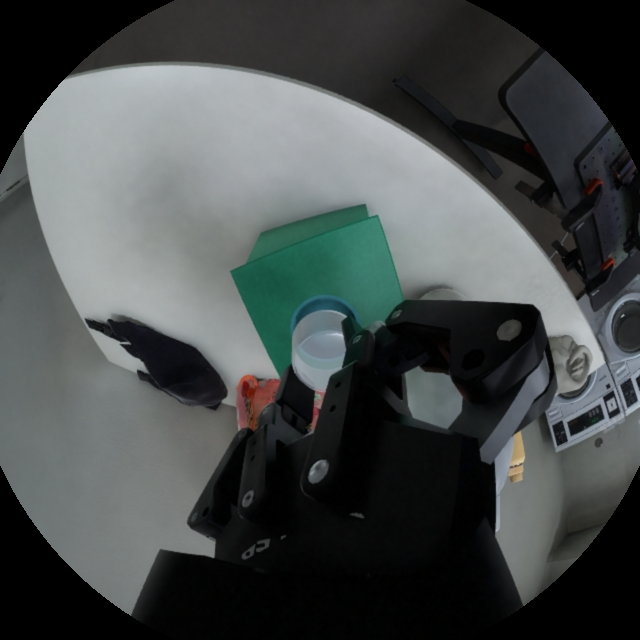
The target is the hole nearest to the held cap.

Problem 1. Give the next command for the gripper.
Tilt the held cap's tail end 4° left and 3° closer to the camera, pivoting on its leading end. Move the held cap 2.0 mm closer to the camera. Then guide it straight in.
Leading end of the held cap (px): [326, 342]
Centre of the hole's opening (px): [325, 330]
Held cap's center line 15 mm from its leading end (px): [327, 353]
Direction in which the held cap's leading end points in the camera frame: [-0.04, -0.38, 0.93]
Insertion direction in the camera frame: [0.03, -0.33, 0.94]
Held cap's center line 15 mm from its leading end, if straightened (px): [325, 352]
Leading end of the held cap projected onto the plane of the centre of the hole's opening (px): [326, 332]
